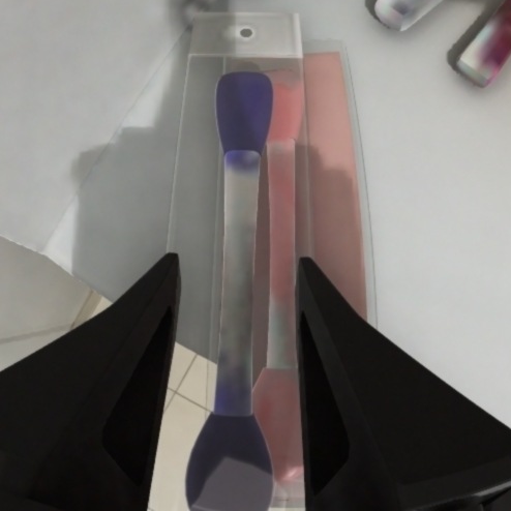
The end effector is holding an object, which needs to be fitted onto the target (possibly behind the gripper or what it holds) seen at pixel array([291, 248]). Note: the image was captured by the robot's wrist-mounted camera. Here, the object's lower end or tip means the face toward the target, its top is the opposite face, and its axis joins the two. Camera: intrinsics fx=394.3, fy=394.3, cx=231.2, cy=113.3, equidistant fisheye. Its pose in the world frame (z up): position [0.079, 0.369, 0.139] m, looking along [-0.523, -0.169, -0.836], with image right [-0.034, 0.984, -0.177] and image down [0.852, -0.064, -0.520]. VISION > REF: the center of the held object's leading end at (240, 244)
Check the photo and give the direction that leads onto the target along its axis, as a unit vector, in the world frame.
[0.00, 0.00, -1.00]
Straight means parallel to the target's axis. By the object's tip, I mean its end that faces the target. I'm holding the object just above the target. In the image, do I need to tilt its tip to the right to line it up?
Yes
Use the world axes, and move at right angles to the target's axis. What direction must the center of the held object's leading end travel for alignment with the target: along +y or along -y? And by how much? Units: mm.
+y, 15.1 mm
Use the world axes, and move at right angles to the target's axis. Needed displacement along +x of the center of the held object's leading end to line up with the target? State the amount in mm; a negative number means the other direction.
-1.2
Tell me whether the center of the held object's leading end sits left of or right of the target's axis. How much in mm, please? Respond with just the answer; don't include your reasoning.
left, 15.1 mm
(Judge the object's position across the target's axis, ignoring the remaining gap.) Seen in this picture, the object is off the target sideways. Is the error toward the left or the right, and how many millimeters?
Toward the left, 15.1 mm
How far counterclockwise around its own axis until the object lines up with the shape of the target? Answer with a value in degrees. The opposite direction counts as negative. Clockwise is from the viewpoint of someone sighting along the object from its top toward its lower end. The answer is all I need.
0.4
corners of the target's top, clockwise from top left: (232, 71), (337, 63), (360, 465), (216, 464)
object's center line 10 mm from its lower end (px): (239, 236)
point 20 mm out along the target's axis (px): (288, 233)
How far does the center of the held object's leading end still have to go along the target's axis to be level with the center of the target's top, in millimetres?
Unclear from nearly end-on: roughly 9 to 24 mm. A look from the side would settle it.
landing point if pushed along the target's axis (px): (245, 252)
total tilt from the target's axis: 8.2°
